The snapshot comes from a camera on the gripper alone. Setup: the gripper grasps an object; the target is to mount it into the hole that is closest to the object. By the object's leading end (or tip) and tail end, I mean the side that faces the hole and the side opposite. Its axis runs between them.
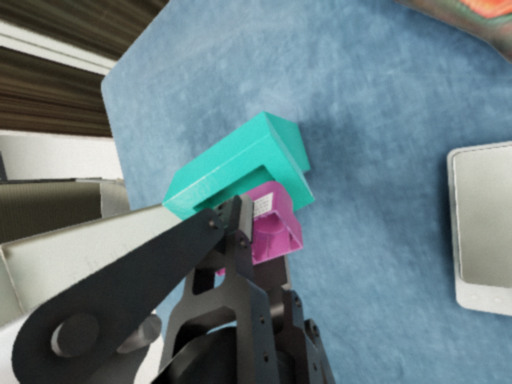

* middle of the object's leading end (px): (251, 208)
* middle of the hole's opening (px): (239, 201)
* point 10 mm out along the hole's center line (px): (239, 210)
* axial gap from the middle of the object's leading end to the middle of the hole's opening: 6.2 mm
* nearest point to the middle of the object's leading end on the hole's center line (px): (239, 207)
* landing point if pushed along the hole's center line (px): (250, 202)
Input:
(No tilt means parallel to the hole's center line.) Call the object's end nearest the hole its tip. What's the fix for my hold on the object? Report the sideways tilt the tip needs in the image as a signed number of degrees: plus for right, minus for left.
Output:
-10°
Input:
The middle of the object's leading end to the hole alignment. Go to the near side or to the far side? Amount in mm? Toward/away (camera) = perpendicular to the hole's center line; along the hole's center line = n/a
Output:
1.8 mm to the near side
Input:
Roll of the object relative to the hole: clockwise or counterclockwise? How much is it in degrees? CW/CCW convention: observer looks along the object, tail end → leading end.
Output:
1° clockwise
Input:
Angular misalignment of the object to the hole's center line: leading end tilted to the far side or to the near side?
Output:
far side
